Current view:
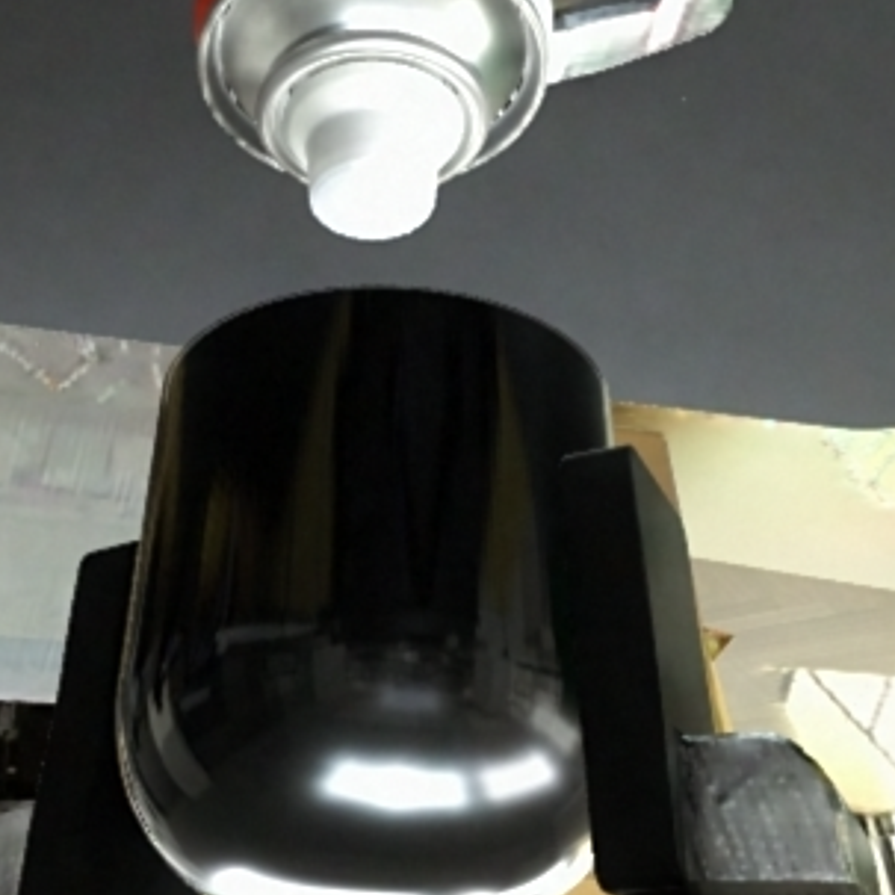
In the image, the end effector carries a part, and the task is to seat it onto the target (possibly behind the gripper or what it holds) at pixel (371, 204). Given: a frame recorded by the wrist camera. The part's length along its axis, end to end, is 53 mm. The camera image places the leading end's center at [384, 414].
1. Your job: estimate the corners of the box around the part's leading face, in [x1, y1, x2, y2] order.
[162, 283, 609, 512]
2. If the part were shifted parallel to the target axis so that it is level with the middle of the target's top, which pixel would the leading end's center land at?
[384, 226]
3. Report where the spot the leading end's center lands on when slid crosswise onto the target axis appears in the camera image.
[369, 395]
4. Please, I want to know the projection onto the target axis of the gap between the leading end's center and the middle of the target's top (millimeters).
28.4 mm
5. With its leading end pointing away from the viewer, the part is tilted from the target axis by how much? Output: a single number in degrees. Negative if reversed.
1
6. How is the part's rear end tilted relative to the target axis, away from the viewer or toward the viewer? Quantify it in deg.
Toward, 1 deg
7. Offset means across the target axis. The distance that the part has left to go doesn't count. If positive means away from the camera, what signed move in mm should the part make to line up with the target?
-4.5 mm
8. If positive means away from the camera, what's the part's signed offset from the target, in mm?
+4.5 mm
